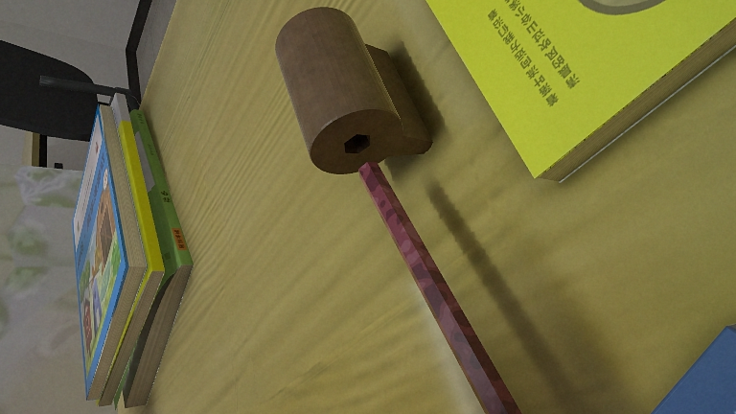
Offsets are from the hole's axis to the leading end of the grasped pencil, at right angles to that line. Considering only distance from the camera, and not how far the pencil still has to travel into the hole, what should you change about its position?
Move it closer to the camera

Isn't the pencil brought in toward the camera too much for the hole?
No

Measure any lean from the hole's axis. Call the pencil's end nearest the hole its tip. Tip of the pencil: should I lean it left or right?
Right.

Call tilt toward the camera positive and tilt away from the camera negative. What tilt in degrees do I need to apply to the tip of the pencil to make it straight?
+7°

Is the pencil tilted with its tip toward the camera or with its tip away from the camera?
It's tilted 7° with its tip away from the camera.

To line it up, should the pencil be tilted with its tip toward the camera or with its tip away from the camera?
Tilt it 7° with its tip toward the camera.
